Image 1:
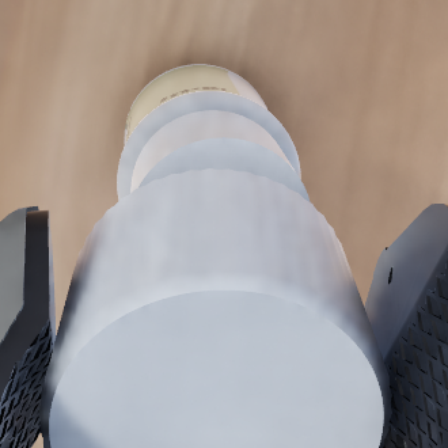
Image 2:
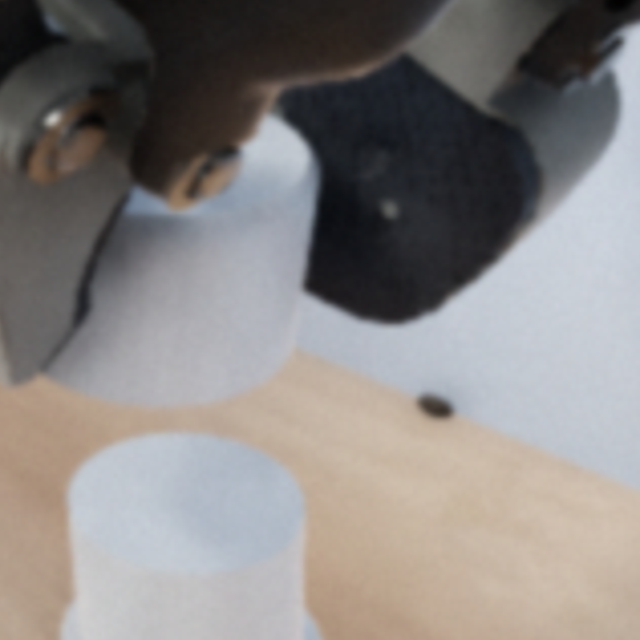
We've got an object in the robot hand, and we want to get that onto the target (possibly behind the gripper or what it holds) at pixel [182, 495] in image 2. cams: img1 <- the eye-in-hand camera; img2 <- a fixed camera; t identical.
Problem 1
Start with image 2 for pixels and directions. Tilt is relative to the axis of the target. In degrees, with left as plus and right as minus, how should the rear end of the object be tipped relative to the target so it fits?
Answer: +5°
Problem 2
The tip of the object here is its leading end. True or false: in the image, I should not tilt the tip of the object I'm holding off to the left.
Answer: True
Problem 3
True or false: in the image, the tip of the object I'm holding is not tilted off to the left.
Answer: False
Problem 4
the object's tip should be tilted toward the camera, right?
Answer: yes
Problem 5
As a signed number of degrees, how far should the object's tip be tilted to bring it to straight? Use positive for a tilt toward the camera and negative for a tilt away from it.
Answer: +8°
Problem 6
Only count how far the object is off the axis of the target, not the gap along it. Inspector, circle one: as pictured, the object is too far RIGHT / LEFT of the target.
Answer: Left
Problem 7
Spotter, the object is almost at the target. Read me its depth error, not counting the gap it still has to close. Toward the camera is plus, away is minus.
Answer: +2 mm
